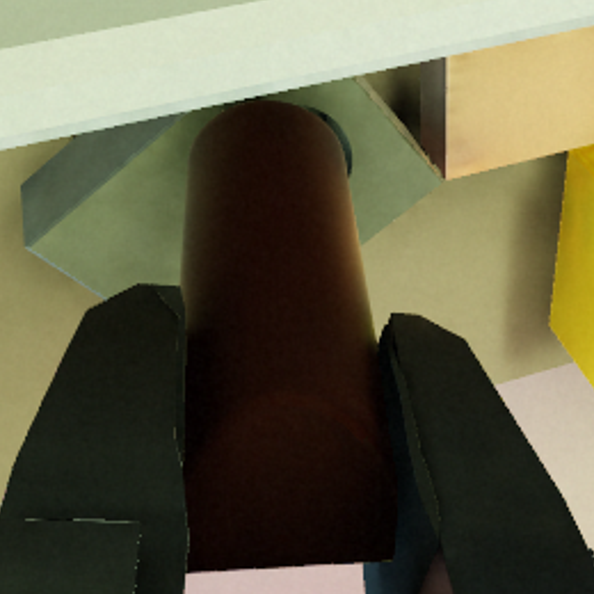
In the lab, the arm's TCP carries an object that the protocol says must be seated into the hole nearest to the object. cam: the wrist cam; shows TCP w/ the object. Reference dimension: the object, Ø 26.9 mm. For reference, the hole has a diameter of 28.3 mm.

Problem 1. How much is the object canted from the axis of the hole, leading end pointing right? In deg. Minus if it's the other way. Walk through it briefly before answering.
Leading end at x=266, y=166
50 mm back along its center line: x=278, y=384
If it were straight, that would be at x=356, y=371
The difference has a component of 76.4 px left
At about 7.72 px/mm, that's 76.4 / 7.72 = 9.9 mm
Its rear end leans asin(9.9 / 50) = 11° that way, so its leading end points right
Final answer: 11
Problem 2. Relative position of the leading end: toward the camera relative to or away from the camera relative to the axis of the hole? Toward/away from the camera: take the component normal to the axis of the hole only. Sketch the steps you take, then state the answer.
Leading end at x=266, y=166, hole at x=278, y=173
Gap along the axis ≈ 6.0 mm
Pushed straight in, it lands at x=258, y=148
Its miss has a component of 30.3 px toward the camera
Scale that way ≈ 4.6 px/mm
Offset = 30.3 / 4.6 = 6.6 mm
Final answer: toward
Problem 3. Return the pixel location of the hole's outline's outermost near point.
x=251, y=111
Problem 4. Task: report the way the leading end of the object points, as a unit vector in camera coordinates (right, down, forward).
[-0.11, -0.64, 0.76]
